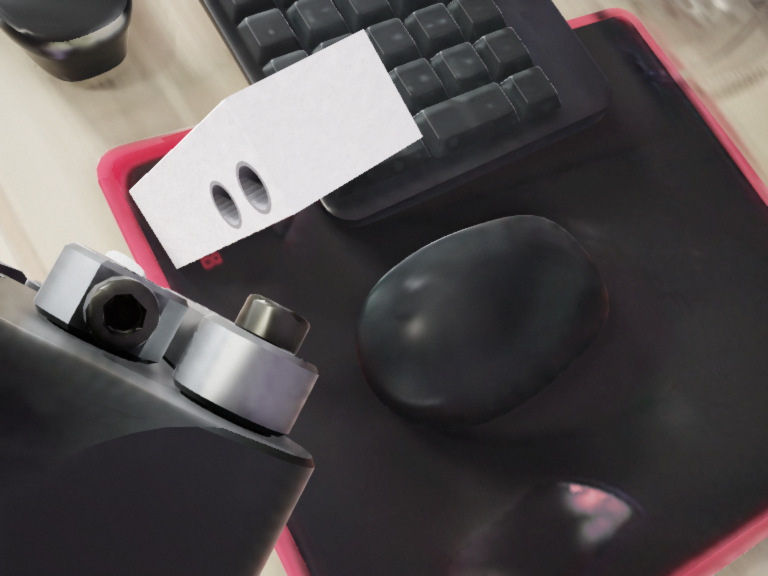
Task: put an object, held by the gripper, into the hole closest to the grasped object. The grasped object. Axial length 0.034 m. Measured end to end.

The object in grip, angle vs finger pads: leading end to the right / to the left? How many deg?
Hard to tell from this view: probably between 26.0° left and 8.0° right. I'd look again from closer, or from another side.
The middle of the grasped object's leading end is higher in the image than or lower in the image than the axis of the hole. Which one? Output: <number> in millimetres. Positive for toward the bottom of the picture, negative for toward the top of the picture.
0.7
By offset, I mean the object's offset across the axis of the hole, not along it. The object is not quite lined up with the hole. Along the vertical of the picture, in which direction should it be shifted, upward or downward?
Upward
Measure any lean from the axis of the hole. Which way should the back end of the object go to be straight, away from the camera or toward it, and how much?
Away from the camera, 8.3 degrees.
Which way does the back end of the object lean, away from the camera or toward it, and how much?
Toward the camera, 8.3 degrees.
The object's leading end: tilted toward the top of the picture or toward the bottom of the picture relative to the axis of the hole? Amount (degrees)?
20.7° up
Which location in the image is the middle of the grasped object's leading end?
(130, 261)
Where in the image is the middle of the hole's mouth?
(253, 188)
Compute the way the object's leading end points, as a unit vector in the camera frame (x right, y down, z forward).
[0.44, -0.76, 0.48]
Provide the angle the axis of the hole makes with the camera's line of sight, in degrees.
66.9
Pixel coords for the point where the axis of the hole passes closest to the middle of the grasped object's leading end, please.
(128, 259)
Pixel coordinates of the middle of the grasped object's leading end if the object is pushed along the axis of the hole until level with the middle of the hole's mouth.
(254, 190)
